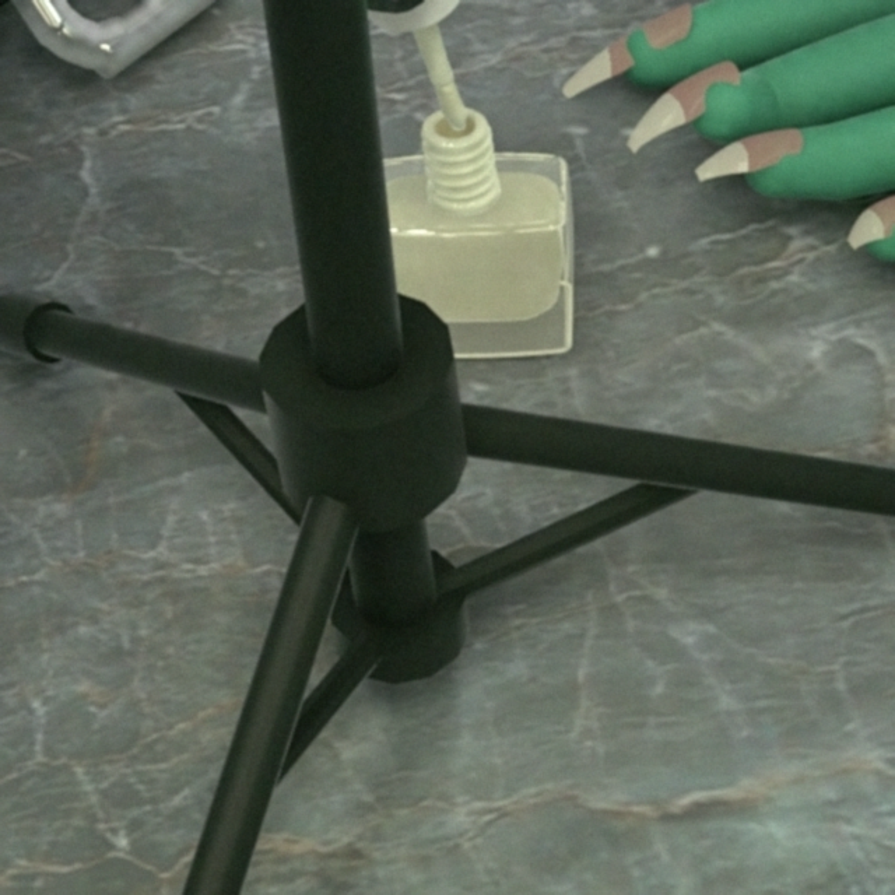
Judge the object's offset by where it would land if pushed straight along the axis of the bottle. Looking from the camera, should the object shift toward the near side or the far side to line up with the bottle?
Far side
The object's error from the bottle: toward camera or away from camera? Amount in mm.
Toward camera, 4.4 mm.
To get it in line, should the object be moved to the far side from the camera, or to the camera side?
To the far side from the camera, 4.4 mm.
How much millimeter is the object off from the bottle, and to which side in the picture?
0.7 mm to the right
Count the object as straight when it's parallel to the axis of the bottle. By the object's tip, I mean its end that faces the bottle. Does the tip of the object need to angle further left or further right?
Further left
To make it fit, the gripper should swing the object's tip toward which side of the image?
Left
